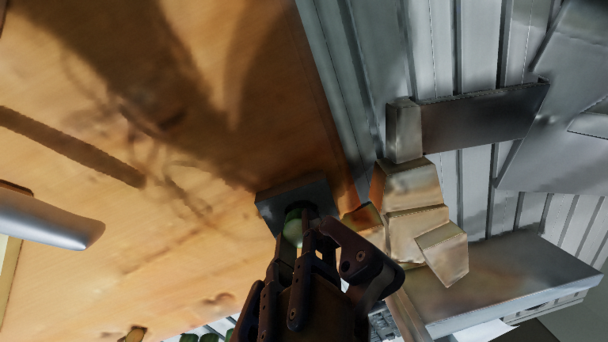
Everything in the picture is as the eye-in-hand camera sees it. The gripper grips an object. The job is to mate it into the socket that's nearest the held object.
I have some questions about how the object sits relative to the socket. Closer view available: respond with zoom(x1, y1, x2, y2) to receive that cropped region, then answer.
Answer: zoom(260, 180, 360, 280)
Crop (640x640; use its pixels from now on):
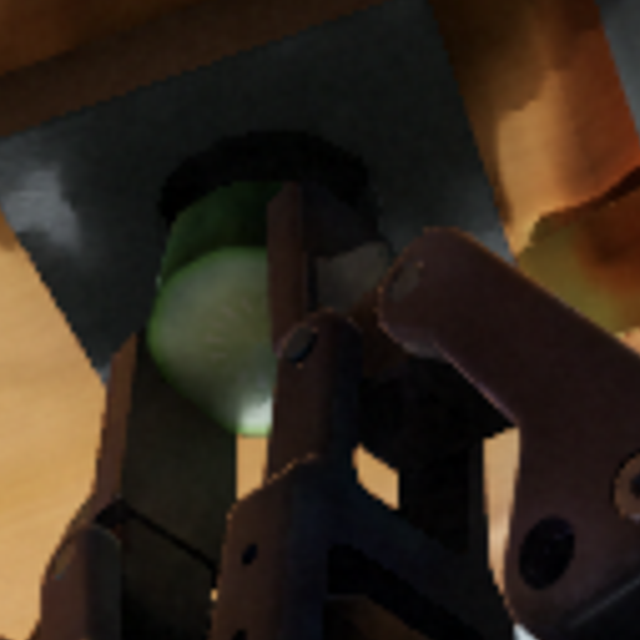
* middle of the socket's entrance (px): (267, 222)
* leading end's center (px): (265, 272)
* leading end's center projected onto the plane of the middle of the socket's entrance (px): (261, 246)
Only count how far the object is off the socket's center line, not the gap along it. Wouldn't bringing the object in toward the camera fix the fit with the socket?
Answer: Yes
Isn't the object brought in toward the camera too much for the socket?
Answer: No
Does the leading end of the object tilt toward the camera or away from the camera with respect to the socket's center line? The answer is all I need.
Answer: away
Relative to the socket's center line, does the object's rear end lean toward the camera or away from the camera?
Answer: toward
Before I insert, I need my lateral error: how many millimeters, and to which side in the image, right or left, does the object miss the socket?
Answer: 1.6 mm, left
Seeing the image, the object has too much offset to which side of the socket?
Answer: The left
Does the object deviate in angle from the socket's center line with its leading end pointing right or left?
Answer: right
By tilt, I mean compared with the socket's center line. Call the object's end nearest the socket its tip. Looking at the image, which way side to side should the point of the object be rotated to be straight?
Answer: Left
